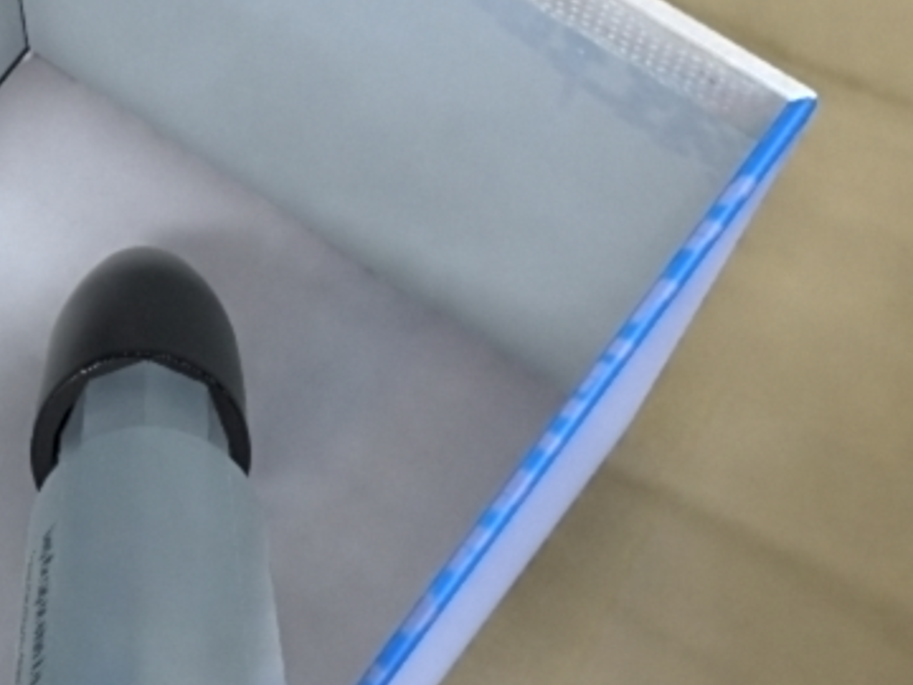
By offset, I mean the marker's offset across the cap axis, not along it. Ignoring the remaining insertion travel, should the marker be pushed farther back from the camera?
Yes.
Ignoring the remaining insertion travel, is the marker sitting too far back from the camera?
No.
